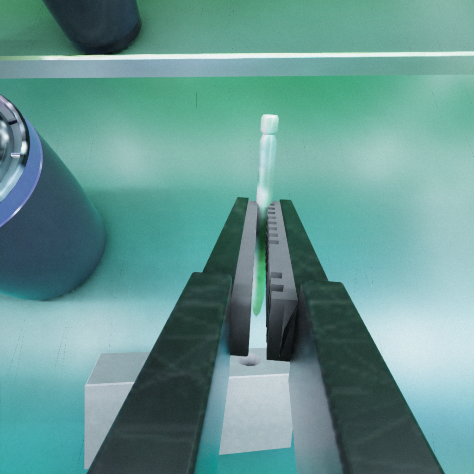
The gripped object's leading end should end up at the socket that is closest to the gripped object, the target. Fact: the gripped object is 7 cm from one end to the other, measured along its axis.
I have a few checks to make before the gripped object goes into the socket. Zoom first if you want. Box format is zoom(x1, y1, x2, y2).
zoom(160, 210, 360, 410)
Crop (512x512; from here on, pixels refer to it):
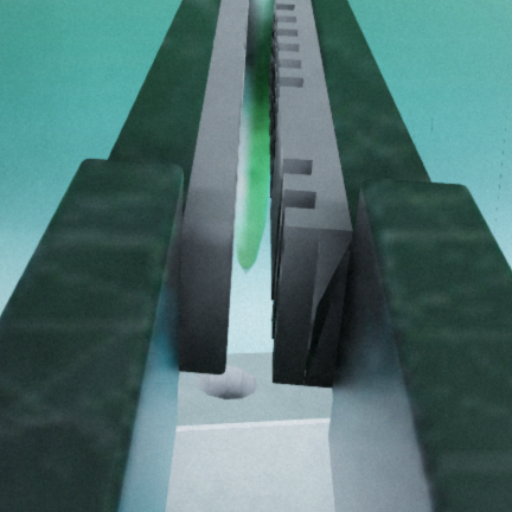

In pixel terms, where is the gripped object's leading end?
(245, 275)

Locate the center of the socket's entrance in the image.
(225, 381)

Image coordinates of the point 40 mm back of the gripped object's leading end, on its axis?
(263, 18)

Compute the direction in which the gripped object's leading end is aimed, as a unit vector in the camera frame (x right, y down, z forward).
[-0.03, 0.90, 0.43]

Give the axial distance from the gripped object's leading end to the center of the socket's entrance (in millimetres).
16.9 mm

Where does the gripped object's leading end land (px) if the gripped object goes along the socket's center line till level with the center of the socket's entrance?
(236, 383)

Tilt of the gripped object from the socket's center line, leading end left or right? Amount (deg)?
right, 1°

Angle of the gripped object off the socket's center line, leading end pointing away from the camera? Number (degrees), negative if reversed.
18

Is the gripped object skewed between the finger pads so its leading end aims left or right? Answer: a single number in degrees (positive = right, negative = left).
0

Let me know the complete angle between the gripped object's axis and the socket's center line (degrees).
18°
